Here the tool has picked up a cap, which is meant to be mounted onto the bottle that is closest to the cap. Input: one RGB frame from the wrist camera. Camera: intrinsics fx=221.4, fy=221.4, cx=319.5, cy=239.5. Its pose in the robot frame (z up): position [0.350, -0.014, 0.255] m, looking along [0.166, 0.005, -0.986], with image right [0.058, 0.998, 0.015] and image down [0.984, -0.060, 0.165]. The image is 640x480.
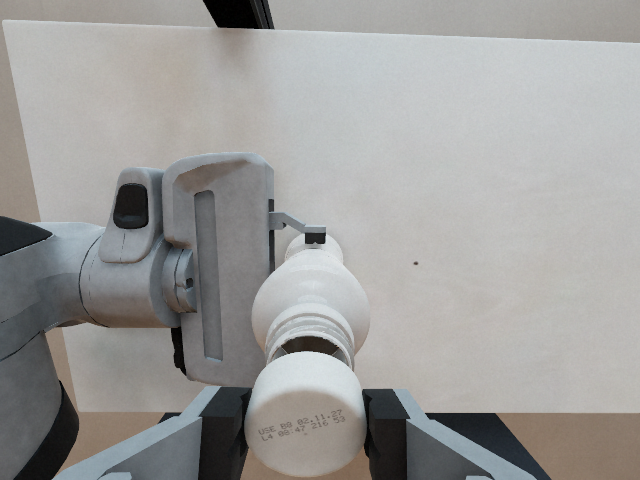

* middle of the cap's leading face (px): [307, 396]
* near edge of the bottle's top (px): [310, 332]
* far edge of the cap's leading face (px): [305, 436]
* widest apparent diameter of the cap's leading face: 108 px
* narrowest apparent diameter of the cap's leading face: 86 px
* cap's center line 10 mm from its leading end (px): [305, 425]
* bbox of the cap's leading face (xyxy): [253, 350, 361, 436]
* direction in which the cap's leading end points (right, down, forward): [0.00, -0.24, 0.97]
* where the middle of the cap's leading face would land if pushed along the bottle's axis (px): [308, 381]
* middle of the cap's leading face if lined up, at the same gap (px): [308, 385]
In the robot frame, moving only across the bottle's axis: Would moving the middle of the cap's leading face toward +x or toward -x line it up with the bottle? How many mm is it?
-x, 4.1 mm
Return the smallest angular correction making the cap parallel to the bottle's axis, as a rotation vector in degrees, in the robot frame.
[-1, -5, 0]
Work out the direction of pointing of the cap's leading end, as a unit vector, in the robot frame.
[-0.08, 0.01, -1.00]
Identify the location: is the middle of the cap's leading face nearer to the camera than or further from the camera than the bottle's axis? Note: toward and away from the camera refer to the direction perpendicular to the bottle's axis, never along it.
further
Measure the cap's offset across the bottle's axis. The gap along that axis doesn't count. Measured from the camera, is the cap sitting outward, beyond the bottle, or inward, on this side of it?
Outward
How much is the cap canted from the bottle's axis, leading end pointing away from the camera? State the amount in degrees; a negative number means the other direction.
-5
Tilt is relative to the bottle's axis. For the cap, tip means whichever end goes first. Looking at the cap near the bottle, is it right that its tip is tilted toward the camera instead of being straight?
Yes
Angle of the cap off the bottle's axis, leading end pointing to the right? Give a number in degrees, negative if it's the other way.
0
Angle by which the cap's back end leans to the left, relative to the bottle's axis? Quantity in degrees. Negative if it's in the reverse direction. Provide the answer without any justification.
0
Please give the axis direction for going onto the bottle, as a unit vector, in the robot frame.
[0.00, 0.00, -1.00]
